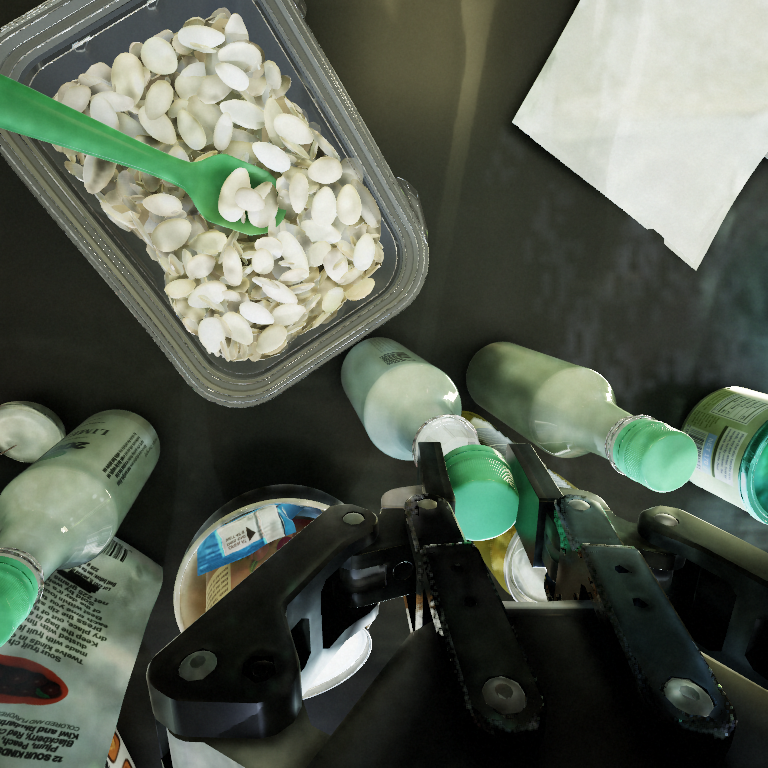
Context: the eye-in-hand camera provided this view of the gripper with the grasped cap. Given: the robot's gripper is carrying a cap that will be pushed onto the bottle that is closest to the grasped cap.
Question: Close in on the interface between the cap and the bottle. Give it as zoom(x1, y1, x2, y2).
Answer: zoom(420, 400, 540, 520)
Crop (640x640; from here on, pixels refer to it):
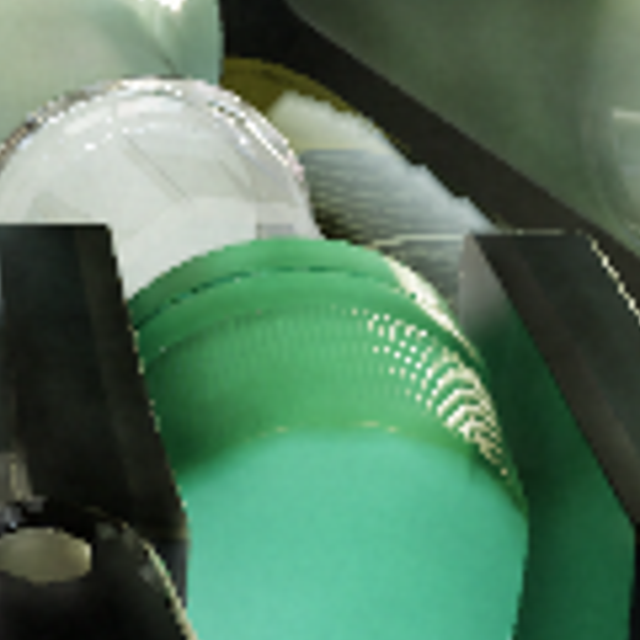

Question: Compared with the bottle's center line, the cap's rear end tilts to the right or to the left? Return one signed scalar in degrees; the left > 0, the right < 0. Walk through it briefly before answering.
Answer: Leading end at (274, 400)
10 mm back along its center line: (300, 503)
If it were straight, that would be at (335, 465)
The difference has a component of 30.3 px to the left
At about 15.94 px/mm, that's 30.3 / 15.94 = 1.9 mm
Its rear end leans asin(1.9 / 10) = 11° that way, so its leading end points to the right
=> +11

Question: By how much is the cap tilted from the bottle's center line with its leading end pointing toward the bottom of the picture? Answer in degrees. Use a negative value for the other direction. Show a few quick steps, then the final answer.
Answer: Leading end at (274, 400)
10 mm back along its center line: (300, 503)
If it were straight, that would be at (335, 465)
The difference has a component of 38.5 px toward the bottom of the picture
At about 15.6 px/mm, that's 38.5 / 15.6 = 2.5 mm
Its rear end leans asin(2.5 / 10) = 14° that way, so its leading end points toward the top of the picture
=> -14

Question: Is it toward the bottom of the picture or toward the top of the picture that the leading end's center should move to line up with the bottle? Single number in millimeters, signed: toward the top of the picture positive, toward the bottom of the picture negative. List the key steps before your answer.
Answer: Leading end at (274, 400), bottle at (216, 340)
Gap along the axis ≈ 10.5 mm
Pushed straight on, it lands at (217, 338)
Its miss has a component of 2.2 px toward the top of the picture
Scale that way ≈ 14.14 px/mm
Offset = 2.2 / 14.14 = 0.2 mm
=> -0.2

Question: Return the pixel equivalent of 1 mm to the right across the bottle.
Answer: 14.4

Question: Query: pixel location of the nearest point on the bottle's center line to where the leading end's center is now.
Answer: (274, 402)

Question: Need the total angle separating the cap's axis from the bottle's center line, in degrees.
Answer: 18
